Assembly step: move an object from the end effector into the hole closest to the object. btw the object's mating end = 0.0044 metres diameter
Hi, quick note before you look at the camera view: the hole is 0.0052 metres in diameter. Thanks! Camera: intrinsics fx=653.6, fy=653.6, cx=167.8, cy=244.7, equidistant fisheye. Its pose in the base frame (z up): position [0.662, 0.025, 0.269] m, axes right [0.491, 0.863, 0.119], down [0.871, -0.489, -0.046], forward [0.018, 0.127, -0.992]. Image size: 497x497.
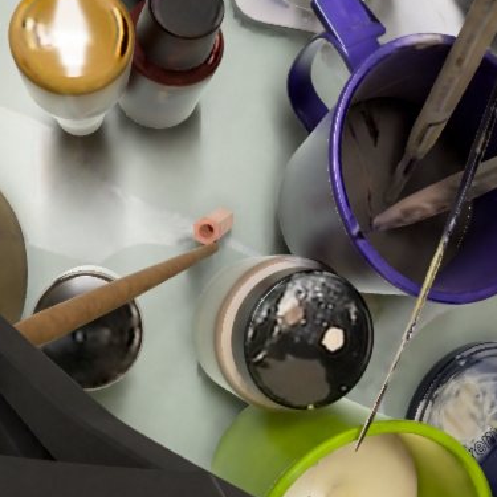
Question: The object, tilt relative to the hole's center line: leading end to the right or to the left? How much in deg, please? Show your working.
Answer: Leading end at [215, 246]
50 mm back along its center line: [160, 272]
If it were straight, that would be at [187, 272]
The difference has a component of 27.8 px to the left
At about 3.5 px/mm, that's 27.8 / 3.5 = 7.9 mm
Its back end leans asin(7.9 / 50) = 9° that way, so its leading end points to the right
Answer: Right, 9°
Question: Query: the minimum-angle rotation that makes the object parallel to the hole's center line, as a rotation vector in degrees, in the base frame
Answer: [-8, 4, 2]
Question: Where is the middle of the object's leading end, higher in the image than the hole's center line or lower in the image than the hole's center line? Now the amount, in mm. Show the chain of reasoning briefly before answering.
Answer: Leading end at [215, 246], hole at [206, 231]
Gap along the axis ≈ 1.4 mm
Pushed straight in, it lands at [215, 246]
Its miss has a component of 15.0 px toward the bottom of the picture
Scale that way ≈ 2.8 px/mm
Offset = 15.0 / 2.8 = 5.4 mm
Answer: Lower, 5.4 mm
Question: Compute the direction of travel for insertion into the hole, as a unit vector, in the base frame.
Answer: [0.01, 0.38, -0.92]
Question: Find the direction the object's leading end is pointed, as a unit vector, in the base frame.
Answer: [0.08, 0.51, -0.86]
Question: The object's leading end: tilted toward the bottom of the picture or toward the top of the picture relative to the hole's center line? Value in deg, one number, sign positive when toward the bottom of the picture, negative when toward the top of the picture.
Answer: -1
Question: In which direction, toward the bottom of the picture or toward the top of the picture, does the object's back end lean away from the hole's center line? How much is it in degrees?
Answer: Down, 1°
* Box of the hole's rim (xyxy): [199, 223, 213, 238]
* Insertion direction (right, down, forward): [0.22, -0.14, 0.96]
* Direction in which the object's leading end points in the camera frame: [0.38, -0.14, 0.92]
